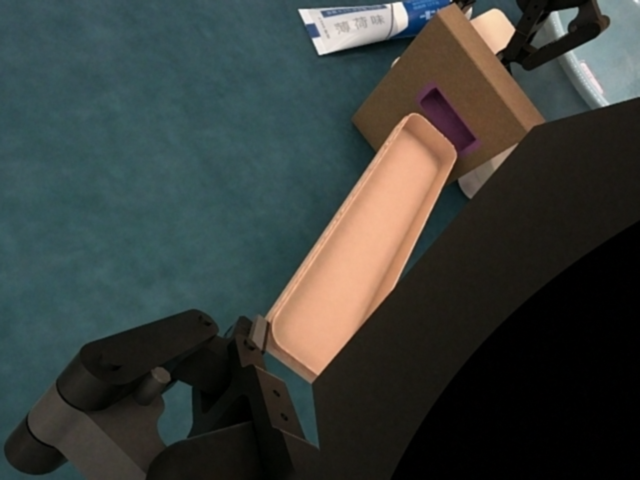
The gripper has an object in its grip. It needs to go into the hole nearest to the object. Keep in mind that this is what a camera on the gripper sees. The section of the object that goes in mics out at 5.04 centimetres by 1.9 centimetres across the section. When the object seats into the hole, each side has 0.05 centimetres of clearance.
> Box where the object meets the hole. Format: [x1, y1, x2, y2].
[220, 10, 560, 350]
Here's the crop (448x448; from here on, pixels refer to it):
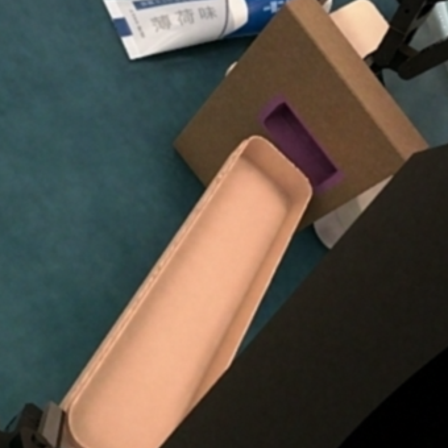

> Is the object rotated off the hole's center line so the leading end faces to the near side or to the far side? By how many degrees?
6° to the far side

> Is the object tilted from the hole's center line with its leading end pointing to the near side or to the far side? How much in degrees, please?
6° to the far side

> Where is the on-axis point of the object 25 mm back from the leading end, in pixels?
x=261, y=190

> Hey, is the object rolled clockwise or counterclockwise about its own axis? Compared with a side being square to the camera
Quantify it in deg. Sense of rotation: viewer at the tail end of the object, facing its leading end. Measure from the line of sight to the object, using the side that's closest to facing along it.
17° clockwise

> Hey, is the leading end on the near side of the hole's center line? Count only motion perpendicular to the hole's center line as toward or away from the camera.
no

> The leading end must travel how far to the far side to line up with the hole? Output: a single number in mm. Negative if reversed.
-8.5

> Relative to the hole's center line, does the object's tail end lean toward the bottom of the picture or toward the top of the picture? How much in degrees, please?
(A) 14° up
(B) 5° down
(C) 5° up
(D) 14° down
D

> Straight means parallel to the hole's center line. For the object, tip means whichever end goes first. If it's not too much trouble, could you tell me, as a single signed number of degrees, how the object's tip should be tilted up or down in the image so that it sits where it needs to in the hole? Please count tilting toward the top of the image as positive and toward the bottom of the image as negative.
-14°

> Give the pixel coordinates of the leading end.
x=276, y=165

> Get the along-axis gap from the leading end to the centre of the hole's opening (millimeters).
15.2

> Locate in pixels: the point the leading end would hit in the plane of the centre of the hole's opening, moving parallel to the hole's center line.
x=290, y=155

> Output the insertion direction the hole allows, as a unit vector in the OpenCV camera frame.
[0.69, -0.55, 0.47]

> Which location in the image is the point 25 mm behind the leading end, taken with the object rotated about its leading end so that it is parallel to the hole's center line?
x=251, y=184

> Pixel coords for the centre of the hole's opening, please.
x=299, y=146
